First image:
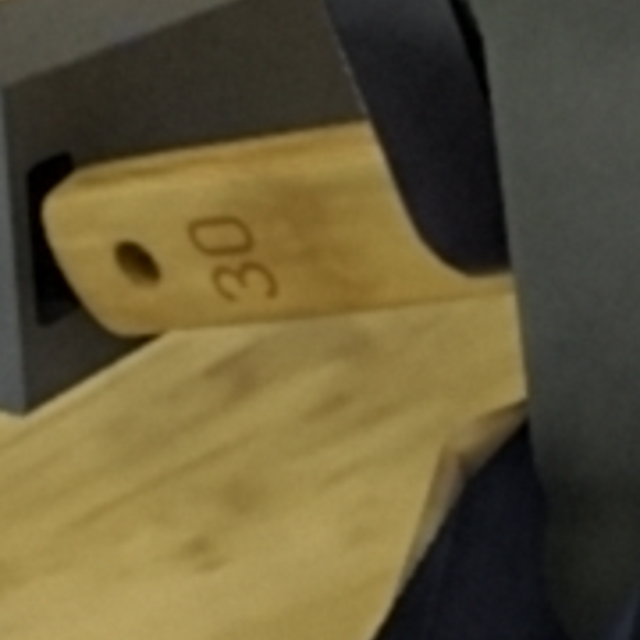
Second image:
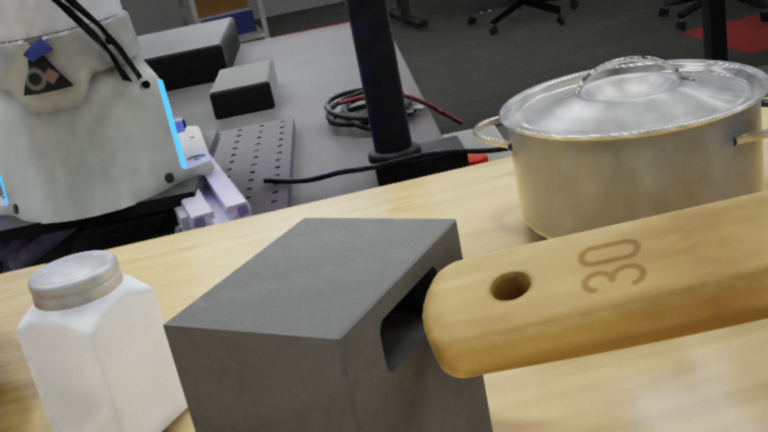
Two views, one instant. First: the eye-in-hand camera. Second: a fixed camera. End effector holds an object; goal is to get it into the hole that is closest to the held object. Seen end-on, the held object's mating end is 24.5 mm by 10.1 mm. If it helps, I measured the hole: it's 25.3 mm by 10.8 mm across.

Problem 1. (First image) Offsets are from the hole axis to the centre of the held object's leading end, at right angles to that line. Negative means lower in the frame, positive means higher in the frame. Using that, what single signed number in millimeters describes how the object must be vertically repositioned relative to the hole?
+2 mm
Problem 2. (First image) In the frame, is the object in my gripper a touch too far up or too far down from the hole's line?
down
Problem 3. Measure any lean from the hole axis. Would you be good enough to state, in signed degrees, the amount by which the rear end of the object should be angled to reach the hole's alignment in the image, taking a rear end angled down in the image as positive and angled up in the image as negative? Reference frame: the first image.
+13°
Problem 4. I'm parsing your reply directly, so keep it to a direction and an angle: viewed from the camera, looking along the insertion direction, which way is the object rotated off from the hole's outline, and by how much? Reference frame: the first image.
counterclockwise 15°
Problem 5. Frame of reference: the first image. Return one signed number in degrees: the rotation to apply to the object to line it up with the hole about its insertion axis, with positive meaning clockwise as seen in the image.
15
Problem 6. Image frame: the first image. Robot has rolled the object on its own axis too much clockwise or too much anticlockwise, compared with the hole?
anticlockwise
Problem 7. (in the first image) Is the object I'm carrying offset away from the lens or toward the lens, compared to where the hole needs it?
It's offset away from the lens.
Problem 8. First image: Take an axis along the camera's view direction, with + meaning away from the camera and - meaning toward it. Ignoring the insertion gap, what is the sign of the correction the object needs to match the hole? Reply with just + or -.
-
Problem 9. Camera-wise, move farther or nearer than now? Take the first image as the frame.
Nearer
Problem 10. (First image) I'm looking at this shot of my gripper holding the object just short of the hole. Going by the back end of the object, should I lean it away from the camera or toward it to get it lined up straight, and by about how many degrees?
Away from the camera, 14°
